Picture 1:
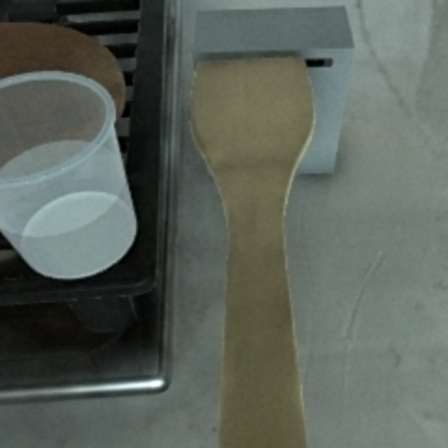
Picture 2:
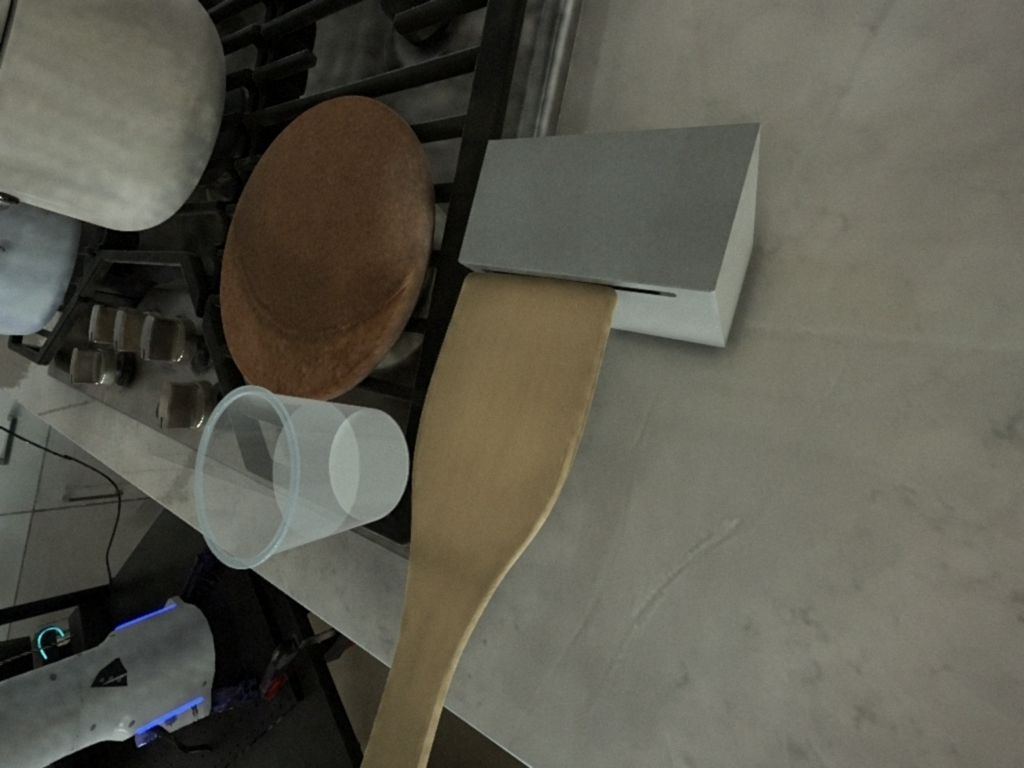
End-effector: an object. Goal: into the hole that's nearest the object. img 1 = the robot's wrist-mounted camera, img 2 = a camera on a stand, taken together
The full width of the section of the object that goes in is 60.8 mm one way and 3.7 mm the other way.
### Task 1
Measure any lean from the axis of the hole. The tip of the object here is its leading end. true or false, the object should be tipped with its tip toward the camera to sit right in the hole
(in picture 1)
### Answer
true

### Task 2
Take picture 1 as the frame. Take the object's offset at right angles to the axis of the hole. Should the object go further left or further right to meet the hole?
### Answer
right

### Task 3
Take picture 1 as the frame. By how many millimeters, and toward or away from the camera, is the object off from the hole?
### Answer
3.1 mm toward the camera.

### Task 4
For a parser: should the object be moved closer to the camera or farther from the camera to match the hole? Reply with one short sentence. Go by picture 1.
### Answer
It should be moved farther from the camera.

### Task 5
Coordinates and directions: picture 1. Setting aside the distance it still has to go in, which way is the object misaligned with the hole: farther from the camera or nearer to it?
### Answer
Nearer
